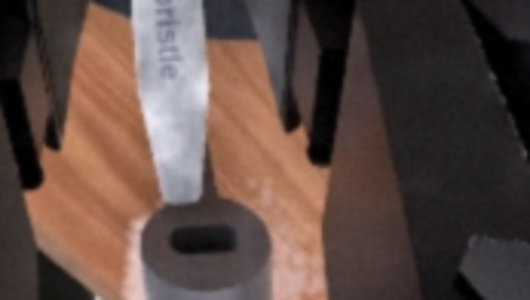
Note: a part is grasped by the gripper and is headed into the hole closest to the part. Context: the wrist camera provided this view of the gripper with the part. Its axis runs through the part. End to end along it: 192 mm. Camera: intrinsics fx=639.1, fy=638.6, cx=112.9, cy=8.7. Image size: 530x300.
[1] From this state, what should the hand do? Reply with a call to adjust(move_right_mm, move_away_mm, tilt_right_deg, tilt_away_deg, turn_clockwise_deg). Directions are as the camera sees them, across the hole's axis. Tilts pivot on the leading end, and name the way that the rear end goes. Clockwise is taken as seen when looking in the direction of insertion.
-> adjust(4.3, -7.1, -1, 2, 0)
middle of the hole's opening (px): (203, 239)
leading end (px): (181, 194)
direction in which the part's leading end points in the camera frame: [0.11, 0.90, 0.43]
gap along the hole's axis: 7 mm
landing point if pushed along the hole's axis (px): (183, 218)
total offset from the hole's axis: 8 mm
